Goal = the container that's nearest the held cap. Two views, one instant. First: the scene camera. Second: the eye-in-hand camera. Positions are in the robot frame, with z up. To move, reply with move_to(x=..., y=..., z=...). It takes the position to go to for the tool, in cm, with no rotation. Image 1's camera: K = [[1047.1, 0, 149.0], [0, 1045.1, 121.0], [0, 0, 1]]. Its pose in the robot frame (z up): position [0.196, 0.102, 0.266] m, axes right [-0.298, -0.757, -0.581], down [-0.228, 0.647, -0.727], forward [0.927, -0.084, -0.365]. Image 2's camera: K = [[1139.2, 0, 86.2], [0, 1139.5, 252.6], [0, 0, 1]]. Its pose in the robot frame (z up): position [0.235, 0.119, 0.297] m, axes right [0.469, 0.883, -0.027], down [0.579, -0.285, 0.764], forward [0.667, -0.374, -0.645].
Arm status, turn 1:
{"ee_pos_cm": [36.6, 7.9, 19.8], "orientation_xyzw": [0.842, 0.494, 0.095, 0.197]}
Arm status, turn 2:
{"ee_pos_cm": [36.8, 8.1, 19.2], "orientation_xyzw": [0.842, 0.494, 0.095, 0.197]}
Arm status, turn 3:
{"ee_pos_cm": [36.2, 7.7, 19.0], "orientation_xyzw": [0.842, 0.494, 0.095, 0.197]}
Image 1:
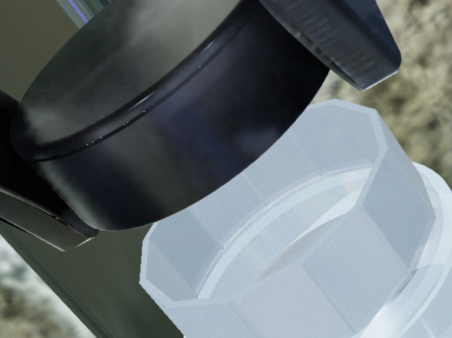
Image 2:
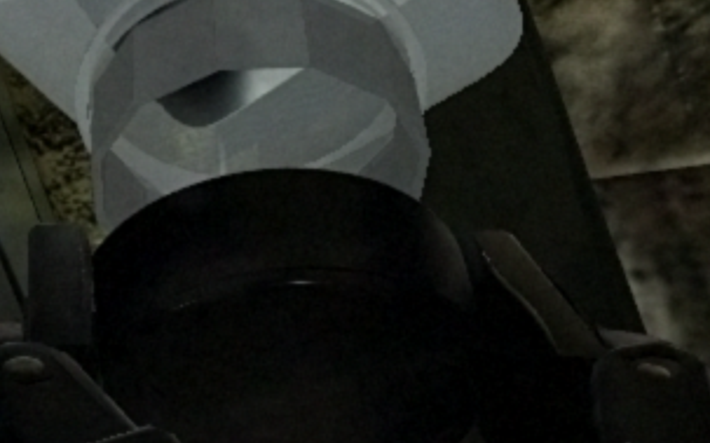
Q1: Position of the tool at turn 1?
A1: [36.6, 7.9, 19.8]

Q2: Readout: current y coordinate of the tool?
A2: 7.7

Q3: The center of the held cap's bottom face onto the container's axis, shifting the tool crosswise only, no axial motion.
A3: move_to(x=35.4, y=7.9, z=19.0)
